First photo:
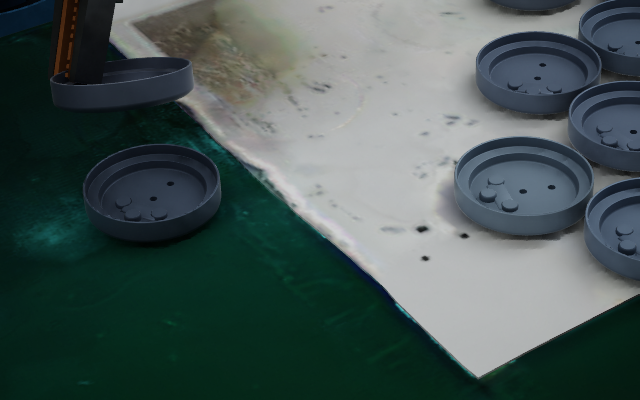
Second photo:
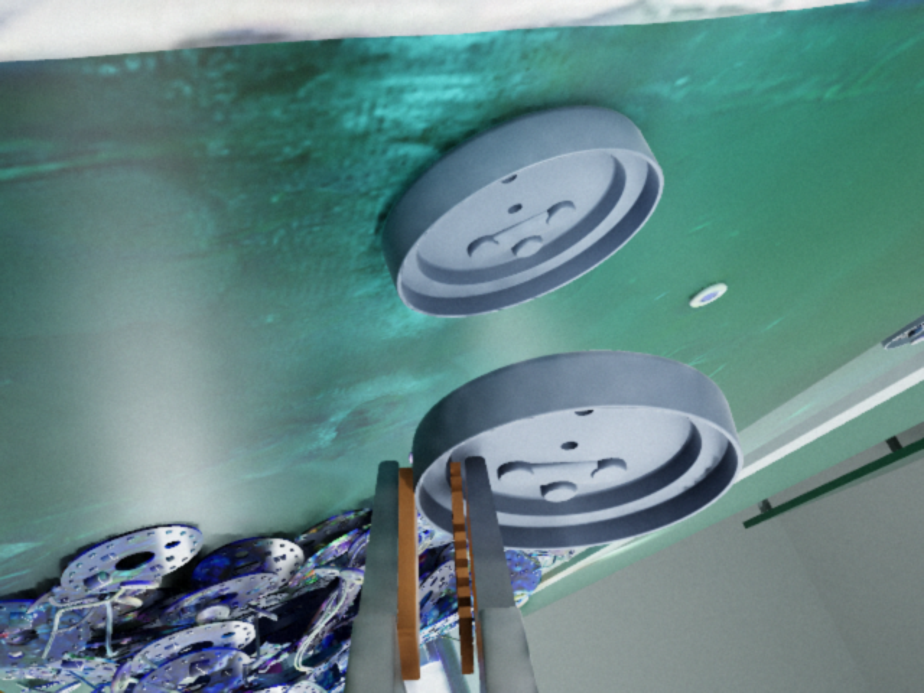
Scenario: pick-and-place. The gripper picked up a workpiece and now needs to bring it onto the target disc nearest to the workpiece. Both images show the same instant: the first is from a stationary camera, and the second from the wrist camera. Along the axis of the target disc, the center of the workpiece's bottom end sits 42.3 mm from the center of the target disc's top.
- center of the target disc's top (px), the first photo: (151, 181)
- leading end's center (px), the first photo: (124, 99)
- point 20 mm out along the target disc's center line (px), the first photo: (146, 146)
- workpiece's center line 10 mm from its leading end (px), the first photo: (122, 77)
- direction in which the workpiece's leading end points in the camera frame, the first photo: [0.10, 0.96, 0.26]
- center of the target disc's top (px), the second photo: (531, 244)
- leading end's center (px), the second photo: (567, 431)
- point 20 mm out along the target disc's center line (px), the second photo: (567, 320)
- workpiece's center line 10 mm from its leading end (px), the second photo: (574, 475)
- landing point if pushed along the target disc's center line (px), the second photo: (491, 260)
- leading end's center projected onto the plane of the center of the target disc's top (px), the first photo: (135, 175)
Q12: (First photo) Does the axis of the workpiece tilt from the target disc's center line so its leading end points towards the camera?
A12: yes
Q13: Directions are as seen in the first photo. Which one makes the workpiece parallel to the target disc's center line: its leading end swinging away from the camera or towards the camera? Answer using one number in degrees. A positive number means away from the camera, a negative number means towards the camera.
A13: +21
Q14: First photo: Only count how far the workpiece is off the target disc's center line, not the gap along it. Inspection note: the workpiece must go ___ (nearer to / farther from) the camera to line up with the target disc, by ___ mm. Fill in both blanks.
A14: Nearer to, 7 mm
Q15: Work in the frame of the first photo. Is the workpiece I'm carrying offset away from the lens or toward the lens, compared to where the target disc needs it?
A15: It's offset away from the lens.
